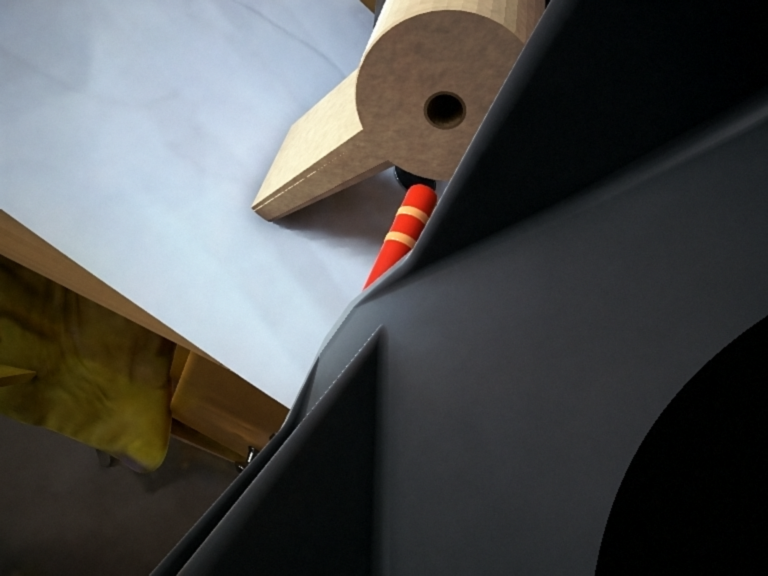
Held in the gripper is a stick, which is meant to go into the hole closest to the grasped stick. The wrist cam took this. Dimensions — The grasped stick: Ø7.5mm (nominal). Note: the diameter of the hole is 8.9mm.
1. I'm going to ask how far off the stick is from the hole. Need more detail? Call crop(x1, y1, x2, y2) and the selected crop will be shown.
crop(270, 40, 560, 330)
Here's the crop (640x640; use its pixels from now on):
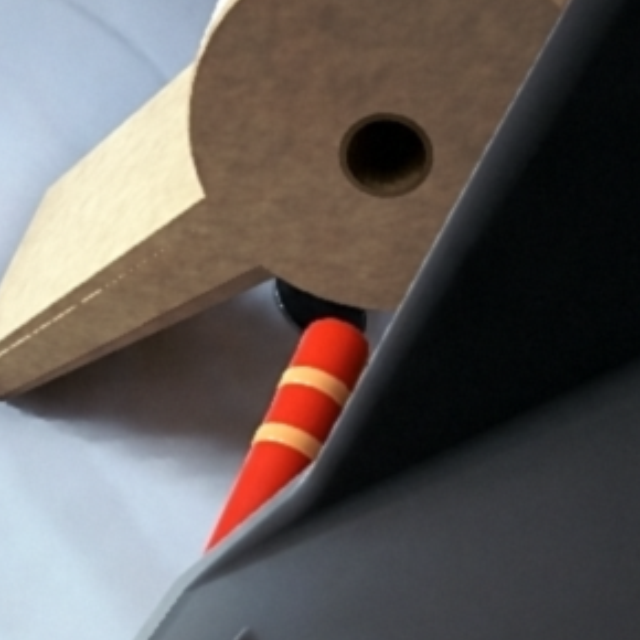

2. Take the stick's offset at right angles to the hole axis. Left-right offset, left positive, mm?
1 mm

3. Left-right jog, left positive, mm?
-1 mm

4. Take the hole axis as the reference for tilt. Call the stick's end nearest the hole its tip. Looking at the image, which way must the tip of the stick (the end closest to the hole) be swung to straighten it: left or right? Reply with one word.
left

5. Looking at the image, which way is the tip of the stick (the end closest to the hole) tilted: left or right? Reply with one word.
right

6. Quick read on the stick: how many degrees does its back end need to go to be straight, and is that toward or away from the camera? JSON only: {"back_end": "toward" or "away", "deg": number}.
{"back_end": "toward", "deg": 12}

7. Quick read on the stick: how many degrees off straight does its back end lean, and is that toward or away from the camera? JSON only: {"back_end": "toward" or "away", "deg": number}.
{"back_end": "away", "deg": 12}

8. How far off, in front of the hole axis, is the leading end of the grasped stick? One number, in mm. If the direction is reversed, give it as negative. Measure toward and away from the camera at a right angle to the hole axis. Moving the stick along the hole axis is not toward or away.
-5

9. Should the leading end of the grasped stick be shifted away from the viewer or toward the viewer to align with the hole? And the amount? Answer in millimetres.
toward, 5 mm

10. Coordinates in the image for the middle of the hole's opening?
(385, 157)

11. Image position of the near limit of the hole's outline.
(393, 120)

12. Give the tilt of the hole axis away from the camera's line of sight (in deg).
35 degrees

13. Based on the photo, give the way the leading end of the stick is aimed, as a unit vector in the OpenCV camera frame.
[0.39, -0.87, 0.30]

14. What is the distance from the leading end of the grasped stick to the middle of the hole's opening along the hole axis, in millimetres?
23 mm

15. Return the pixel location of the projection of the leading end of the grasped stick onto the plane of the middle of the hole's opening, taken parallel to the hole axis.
(370, 195)

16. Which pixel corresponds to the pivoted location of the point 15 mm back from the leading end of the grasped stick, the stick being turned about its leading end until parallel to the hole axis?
(318, 446)
